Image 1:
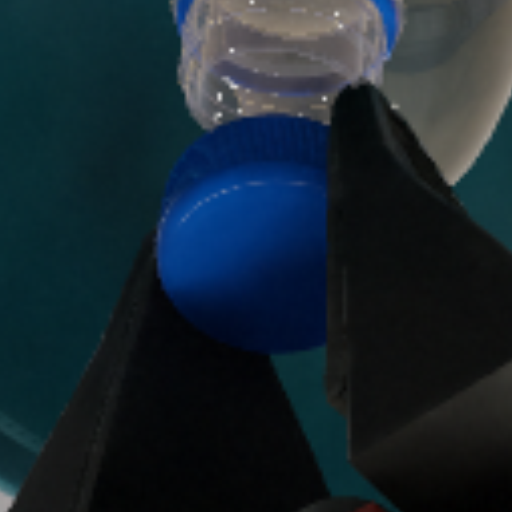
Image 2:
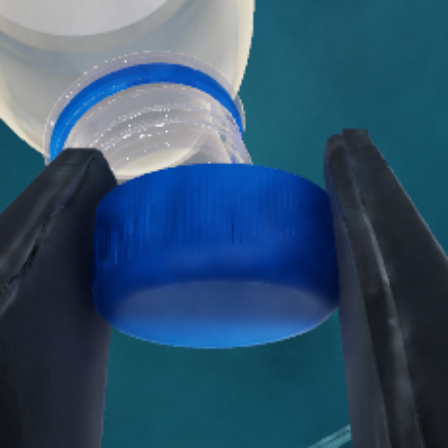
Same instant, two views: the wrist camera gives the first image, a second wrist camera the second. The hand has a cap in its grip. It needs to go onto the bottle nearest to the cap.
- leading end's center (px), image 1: (277, 211)
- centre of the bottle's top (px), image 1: (278, 103)
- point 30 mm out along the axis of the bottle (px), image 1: (257, 305)
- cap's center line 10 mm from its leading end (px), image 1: (274, 257)
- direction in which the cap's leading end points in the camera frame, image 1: [0.00, -0.56, 0.83]
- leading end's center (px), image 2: (215, 221)
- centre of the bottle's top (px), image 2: (168, 208)
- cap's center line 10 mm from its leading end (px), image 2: (217, 295)
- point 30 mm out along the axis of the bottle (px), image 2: (227, 379)
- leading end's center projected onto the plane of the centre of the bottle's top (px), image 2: (193, 164)
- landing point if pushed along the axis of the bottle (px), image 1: (284, 140)

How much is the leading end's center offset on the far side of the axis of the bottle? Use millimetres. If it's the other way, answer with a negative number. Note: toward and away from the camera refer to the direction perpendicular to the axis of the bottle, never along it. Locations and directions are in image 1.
8.4

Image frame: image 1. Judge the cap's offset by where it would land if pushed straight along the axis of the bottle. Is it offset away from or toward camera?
Away

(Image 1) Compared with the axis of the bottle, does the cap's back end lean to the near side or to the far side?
near side

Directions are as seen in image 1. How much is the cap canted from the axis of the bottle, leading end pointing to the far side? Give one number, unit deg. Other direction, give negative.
23.0

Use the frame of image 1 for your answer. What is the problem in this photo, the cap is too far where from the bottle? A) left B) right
B

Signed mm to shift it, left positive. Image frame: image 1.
1.4 mm
